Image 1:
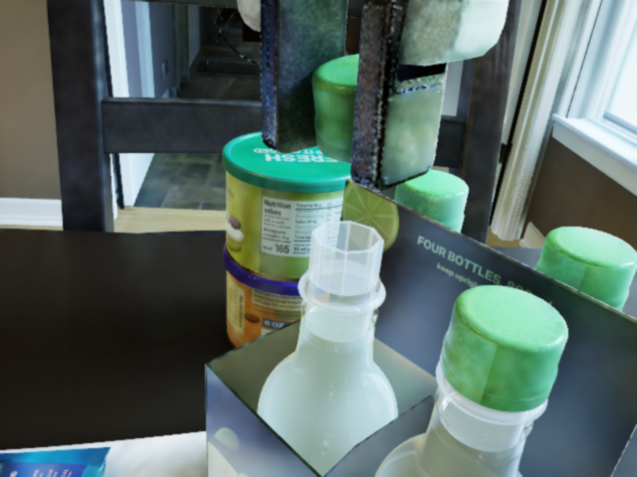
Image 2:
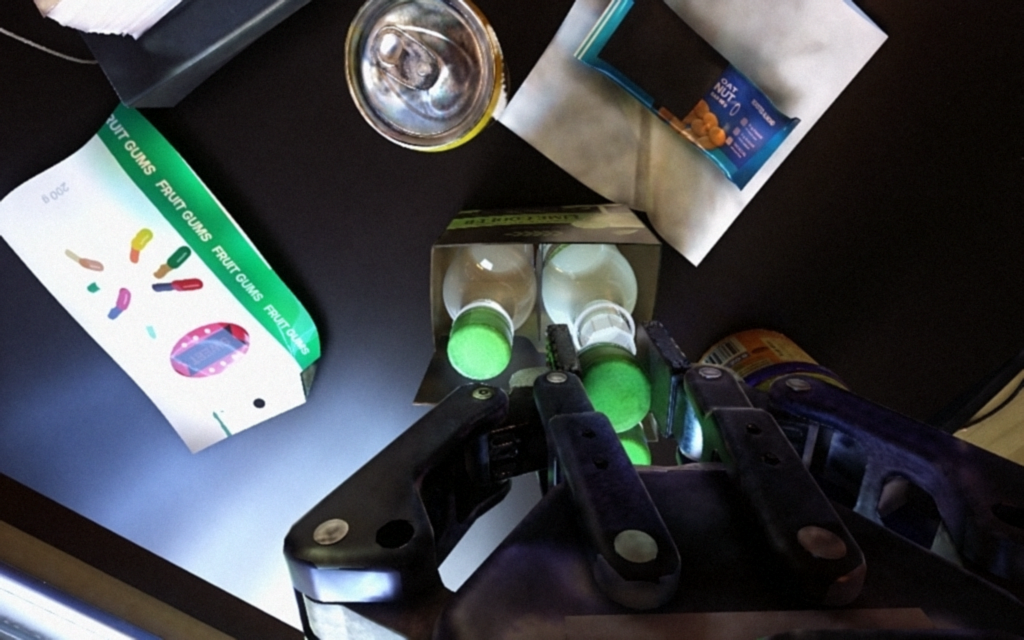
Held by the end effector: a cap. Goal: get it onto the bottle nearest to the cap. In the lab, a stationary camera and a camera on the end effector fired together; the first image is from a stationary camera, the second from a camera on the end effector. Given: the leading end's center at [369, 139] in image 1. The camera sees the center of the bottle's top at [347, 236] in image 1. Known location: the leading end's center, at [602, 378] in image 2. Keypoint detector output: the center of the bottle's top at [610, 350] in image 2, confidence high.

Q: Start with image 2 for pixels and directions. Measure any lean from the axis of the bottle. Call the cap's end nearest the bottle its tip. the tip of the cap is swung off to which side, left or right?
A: left
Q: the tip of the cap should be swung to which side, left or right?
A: right
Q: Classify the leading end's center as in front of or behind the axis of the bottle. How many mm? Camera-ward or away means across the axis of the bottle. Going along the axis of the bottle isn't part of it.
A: 7.3 mm in front
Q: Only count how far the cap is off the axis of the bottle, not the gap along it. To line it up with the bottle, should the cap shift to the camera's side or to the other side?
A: the other side
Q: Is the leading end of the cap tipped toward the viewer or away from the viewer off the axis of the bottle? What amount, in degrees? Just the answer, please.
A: 11 deg away
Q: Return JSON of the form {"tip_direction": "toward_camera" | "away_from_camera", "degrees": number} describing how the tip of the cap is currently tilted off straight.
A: {"tip_direction": "away_from_camera", "degrees": 11}
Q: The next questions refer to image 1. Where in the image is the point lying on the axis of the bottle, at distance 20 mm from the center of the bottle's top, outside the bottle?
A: [355, 171]
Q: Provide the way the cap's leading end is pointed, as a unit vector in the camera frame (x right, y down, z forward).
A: [0.10, 0.81, 0.58]
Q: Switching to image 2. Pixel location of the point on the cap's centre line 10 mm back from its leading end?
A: [608, 387]
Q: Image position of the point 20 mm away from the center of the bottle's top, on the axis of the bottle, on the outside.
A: [618, 374]
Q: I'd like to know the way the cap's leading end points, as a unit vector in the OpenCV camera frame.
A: [0.00, -0.18, 0.98]
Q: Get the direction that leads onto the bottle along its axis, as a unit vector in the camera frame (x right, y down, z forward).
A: [0.02, -0.38, 0.92]
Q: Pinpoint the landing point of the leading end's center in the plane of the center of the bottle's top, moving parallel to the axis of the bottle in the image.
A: [590, 338]
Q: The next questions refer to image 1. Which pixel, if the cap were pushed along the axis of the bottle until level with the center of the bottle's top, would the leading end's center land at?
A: [355, 252]
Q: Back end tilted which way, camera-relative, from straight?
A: Toward the camera.
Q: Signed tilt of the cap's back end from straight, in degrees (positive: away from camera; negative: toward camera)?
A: -9°
